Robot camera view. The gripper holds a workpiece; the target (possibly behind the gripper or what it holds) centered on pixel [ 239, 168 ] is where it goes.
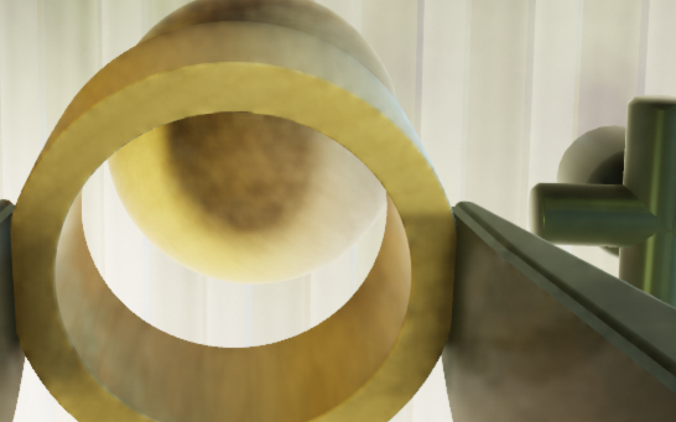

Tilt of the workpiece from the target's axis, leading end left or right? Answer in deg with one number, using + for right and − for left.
-5
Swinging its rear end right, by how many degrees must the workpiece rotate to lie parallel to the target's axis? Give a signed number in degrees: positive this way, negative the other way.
-5
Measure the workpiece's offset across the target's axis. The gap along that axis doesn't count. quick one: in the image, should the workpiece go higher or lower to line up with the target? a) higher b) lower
a
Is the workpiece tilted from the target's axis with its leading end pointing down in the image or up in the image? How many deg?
Up, 8°
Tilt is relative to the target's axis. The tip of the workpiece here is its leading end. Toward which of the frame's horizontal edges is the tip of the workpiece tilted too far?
Toward the top edge
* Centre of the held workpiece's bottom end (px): (234, 211)
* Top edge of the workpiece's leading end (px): (233, 20)
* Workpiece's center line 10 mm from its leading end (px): (233, 254)
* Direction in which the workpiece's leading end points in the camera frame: [-0.01, -0.25, 0.97]
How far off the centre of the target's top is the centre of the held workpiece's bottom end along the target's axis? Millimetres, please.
Can't tell exactly from nearly end-on: about 5 to 18 mm. A look from the side would help.
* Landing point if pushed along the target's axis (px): (245, 177)
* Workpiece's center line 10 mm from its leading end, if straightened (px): (224, 241)
